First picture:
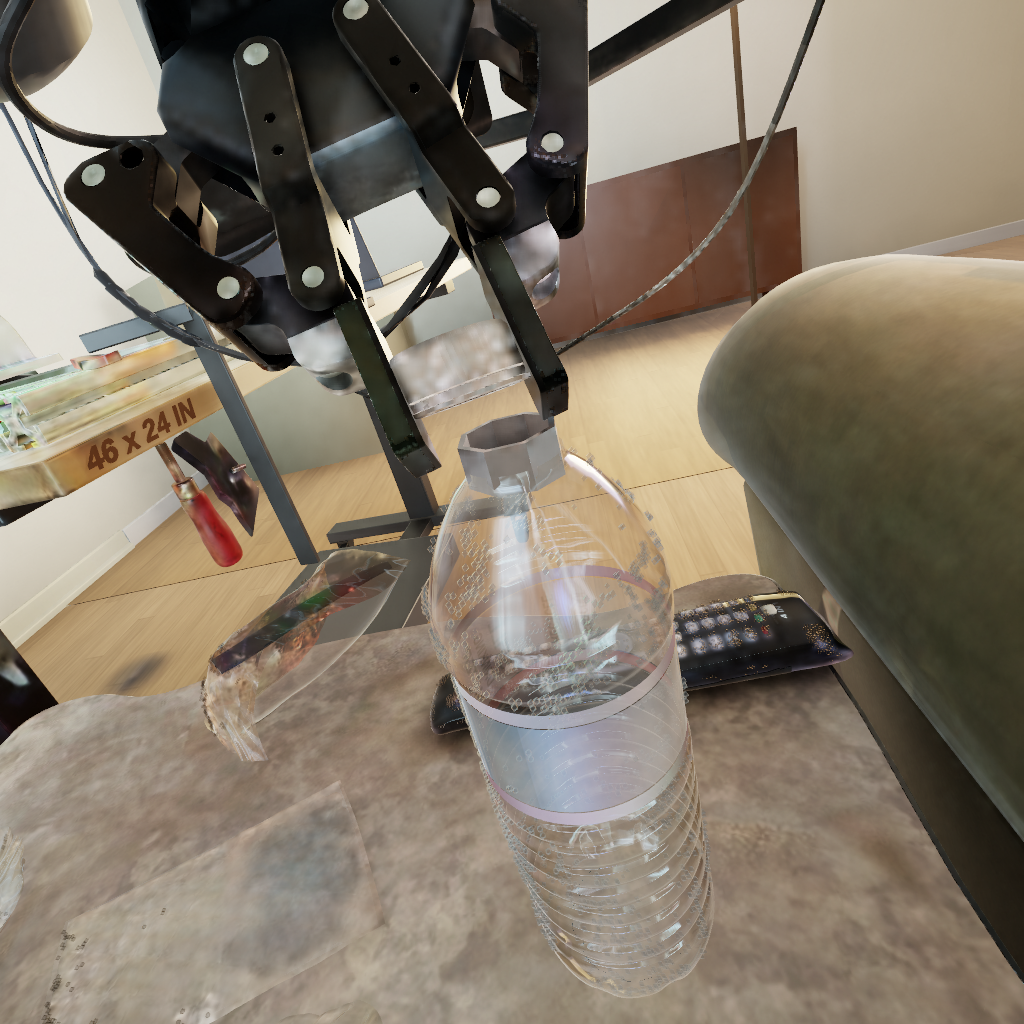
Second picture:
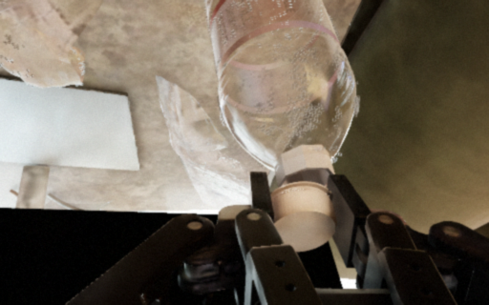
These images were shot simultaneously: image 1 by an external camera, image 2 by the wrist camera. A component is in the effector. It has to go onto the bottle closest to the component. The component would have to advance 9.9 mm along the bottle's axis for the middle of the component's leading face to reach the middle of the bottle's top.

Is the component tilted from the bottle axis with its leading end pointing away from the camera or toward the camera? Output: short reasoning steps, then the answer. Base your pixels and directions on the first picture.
If it were straight, the component would be seen about 76° from end-on
It's seen about 91° from end-on
Its back end leans 91 - 76 = 15° away from the camera, so its leading end points toward the camera
Answer: toward
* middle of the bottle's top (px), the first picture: (505, 430)
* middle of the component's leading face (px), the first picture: (471, 399)
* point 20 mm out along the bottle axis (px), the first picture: (483, 347)
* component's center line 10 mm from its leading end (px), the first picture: (455, 357)
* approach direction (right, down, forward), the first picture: [0.24, 0.87, 0.43]
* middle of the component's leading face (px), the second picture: (297, 205)
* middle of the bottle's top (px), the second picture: (306, 181)
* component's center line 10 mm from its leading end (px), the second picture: (301, 224)
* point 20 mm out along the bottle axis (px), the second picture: (317, 225)
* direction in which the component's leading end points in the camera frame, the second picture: [-0.08, -0.67, 0.74]
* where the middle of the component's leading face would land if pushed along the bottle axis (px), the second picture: (292, 184)
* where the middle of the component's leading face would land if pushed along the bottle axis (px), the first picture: (483, 440)
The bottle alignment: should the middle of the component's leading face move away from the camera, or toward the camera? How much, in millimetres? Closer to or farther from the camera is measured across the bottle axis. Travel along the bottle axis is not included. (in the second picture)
0.2 mm toward
